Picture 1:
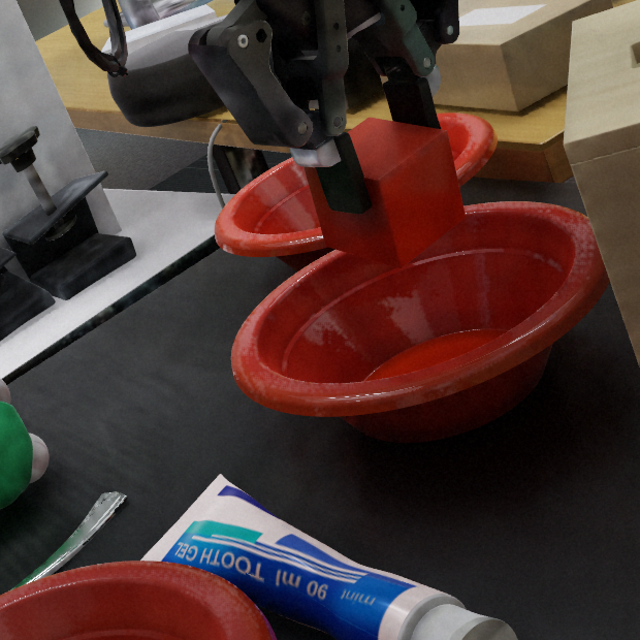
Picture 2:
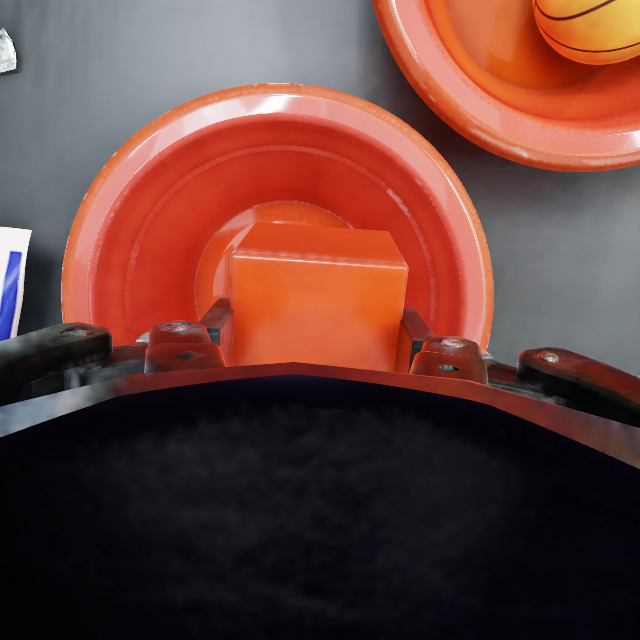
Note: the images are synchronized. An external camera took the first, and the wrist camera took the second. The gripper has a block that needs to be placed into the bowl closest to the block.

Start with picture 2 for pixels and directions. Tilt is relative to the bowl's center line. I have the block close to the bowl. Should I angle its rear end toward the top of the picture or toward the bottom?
Top
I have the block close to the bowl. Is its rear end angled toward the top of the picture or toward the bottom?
Bottom
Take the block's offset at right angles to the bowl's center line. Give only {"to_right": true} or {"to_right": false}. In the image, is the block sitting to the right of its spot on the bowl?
{"to_right": true}
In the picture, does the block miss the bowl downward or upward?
It misses upward in the picture.
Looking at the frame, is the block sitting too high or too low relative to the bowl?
Too high
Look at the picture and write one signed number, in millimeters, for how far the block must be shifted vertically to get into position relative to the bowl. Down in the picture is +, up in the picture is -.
+11 mm
